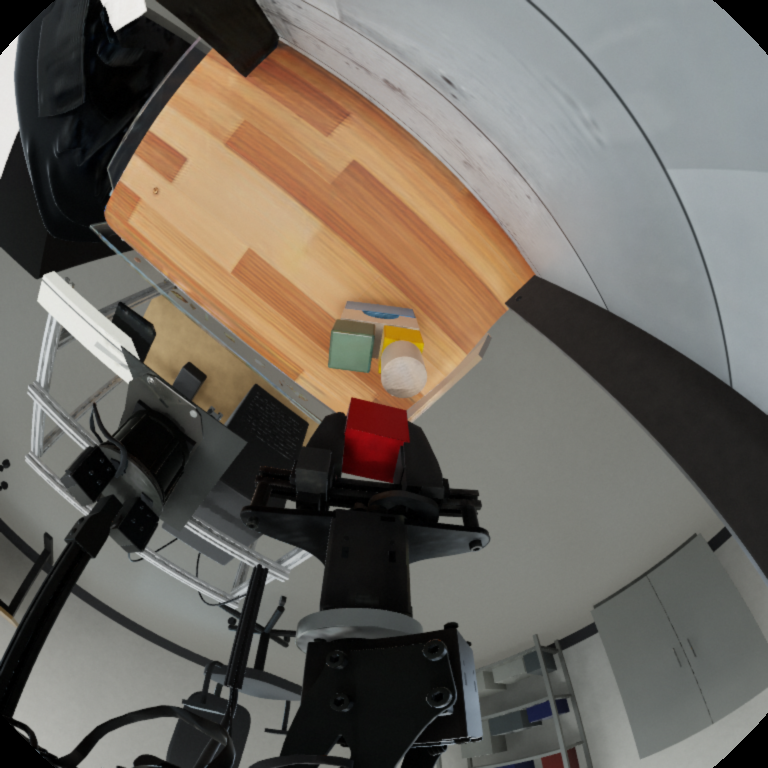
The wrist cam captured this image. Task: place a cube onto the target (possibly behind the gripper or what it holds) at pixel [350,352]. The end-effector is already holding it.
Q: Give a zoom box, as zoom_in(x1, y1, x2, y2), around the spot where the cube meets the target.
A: zoom_in(250, 280, 480, 510)
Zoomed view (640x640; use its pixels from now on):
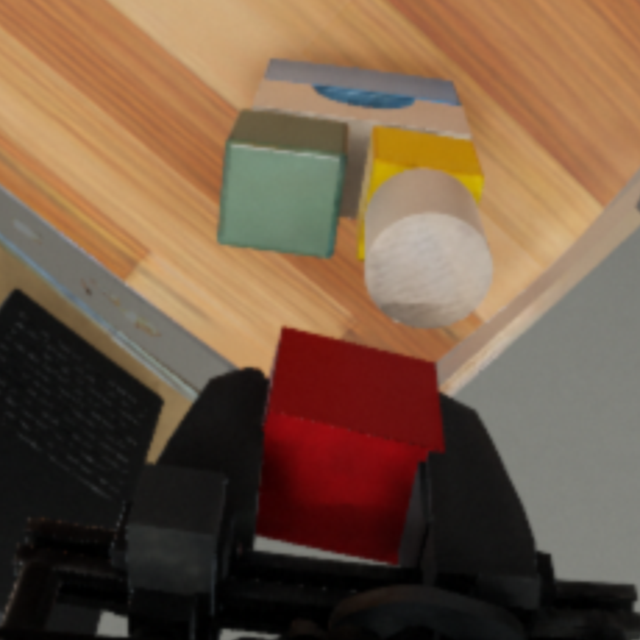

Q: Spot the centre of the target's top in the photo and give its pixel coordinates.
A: (280, 202)

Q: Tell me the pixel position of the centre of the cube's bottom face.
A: (341, 402)

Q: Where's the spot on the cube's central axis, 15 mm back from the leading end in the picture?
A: (338, 447)

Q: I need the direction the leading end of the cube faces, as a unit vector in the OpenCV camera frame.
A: [0.00, -0.46, 0.89]

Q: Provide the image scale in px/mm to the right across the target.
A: 4.0

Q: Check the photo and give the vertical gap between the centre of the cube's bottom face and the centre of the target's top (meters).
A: 0.0617 m

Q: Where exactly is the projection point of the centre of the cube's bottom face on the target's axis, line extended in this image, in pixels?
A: (255, 323)

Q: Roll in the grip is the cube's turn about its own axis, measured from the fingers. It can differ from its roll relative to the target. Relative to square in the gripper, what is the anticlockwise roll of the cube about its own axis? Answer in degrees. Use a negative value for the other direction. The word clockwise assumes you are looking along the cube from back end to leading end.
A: -7

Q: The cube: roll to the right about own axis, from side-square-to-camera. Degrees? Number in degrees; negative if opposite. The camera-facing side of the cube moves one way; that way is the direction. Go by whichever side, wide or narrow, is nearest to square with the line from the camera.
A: 12

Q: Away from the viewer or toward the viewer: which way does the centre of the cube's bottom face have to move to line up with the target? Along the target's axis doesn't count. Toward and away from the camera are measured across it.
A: toward

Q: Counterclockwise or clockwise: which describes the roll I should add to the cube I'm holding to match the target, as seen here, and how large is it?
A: Counterclockwise, 7°.

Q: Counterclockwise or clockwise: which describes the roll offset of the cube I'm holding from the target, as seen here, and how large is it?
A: Clockwise, 7°.
